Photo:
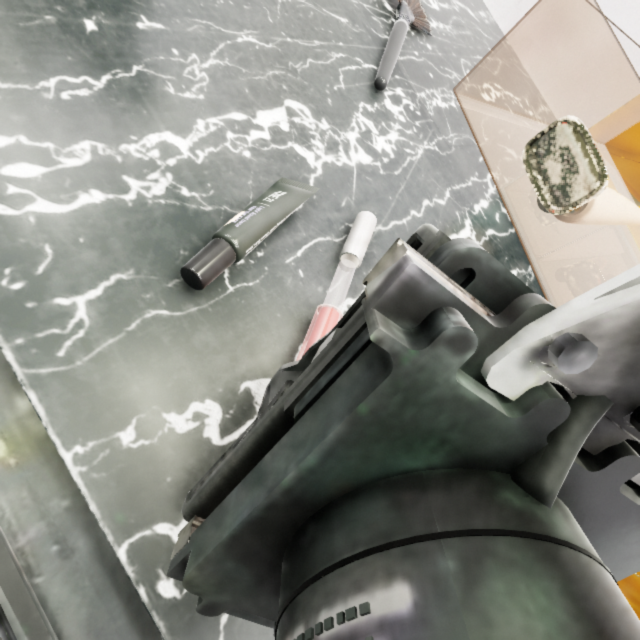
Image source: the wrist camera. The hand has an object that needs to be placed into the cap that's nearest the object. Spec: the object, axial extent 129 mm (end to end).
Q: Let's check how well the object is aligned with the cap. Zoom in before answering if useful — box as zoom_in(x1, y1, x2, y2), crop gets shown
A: zoom_in(310, 230, 410, 330)
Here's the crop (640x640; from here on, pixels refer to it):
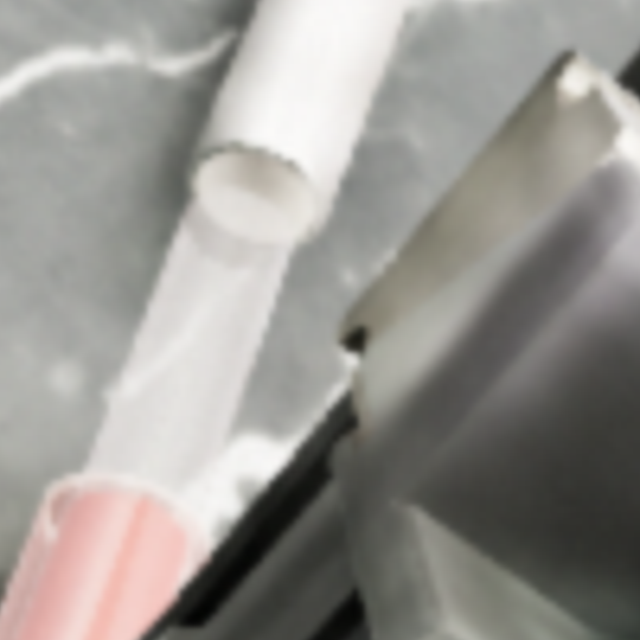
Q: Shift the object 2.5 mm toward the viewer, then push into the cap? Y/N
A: No. That move goes the wrong way. Tilt the object's tail end 3° away from the viewer, pivoting on its leading end. Shift the object 2.5 mm away from the viewer. Then push it straight in.
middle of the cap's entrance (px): (254, 197)
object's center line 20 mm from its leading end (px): (180, 386)
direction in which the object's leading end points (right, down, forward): [0.30, -0.77, 0.57]
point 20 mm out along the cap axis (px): (191, 351)
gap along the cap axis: 6.7 mm
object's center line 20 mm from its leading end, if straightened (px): (172, 390)
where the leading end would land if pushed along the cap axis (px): (259, 179)
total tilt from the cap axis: 3°
